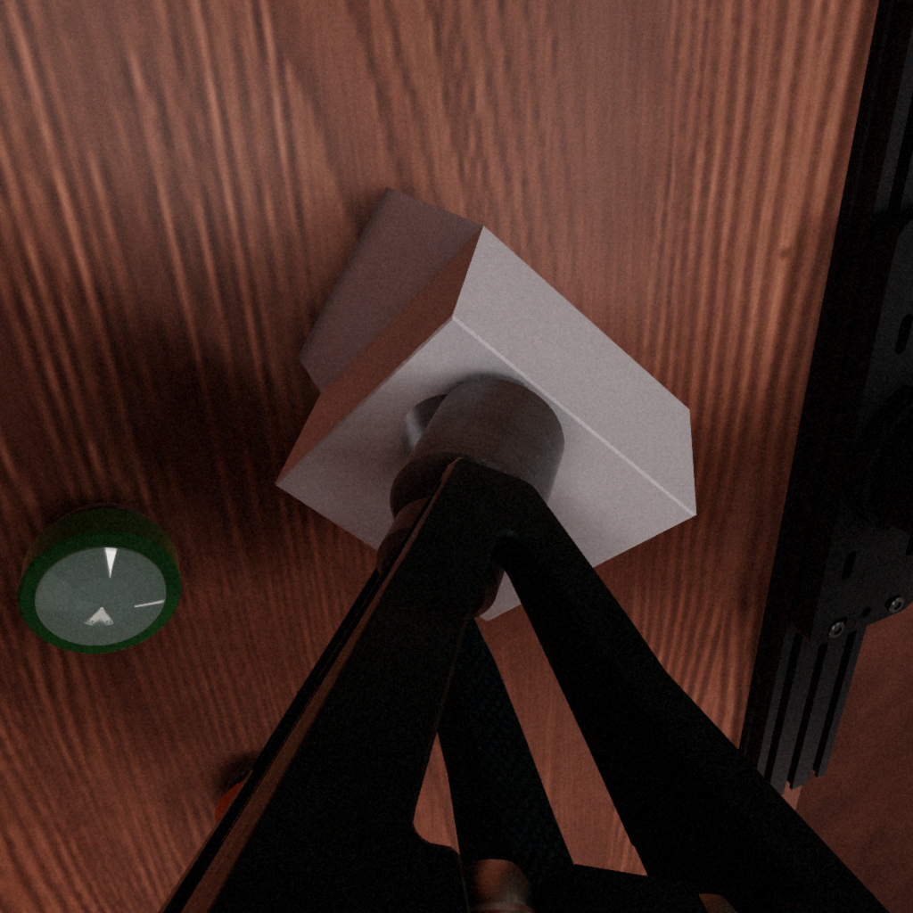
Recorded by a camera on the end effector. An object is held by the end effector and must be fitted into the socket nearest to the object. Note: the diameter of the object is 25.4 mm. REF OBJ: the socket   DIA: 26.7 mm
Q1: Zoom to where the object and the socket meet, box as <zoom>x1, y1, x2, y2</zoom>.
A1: <zoom>300, 240, 690, 630</zoom>
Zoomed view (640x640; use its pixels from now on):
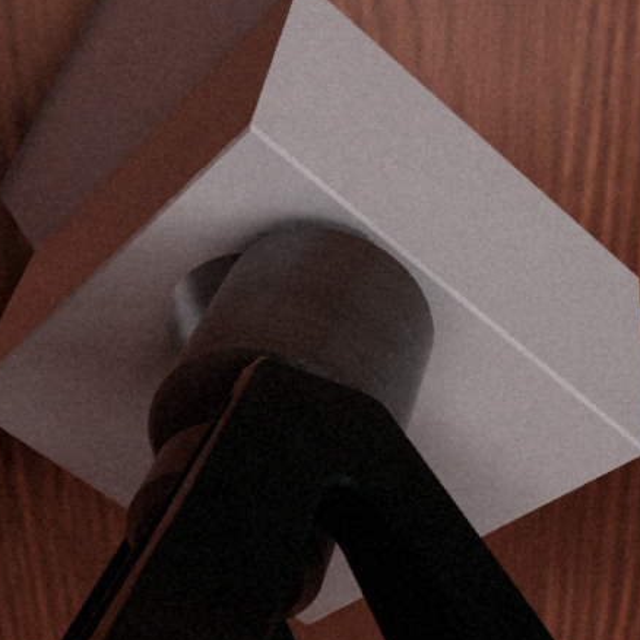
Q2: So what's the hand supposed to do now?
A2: Swing the object's rear end 7° right and 7° to the far side, pivoting on its leading end. Shift the object 6.4 mm left and 10.0 mm to the far side. Then slide it straight in.
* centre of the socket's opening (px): (269, 335)
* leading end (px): (326, 321)
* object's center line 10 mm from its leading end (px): (305, 369)
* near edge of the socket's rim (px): (286, 255)
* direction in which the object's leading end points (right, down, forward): [0.28, -0.55, 0.78]
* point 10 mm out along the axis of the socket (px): (254, 390)
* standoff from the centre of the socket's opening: 5.8 mm
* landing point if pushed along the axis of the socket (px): (333, 289)
